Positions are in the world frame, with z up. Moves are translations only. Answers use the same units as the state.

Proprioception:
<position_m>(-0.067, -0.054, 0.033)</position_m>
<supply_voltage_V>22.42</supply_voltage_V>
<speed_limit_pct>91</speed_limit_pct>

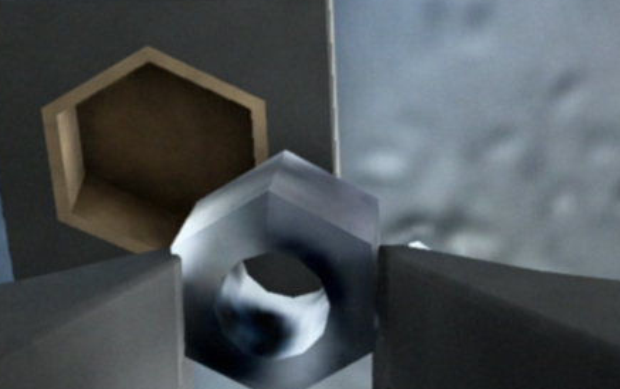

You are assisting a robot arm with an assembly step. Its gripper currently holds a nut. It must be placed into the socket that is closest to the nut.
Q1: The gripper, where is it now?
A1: (-0.067, -0.054, 0.033)
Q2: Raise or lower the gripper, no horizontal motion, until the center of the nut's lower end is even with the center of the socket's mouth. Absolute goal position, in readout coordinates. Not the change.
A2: (-0.067, -0.054, 0.025)
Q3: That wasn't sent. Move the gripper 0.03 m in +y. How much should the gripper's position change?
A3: (0.000, 0.030, 0.000)
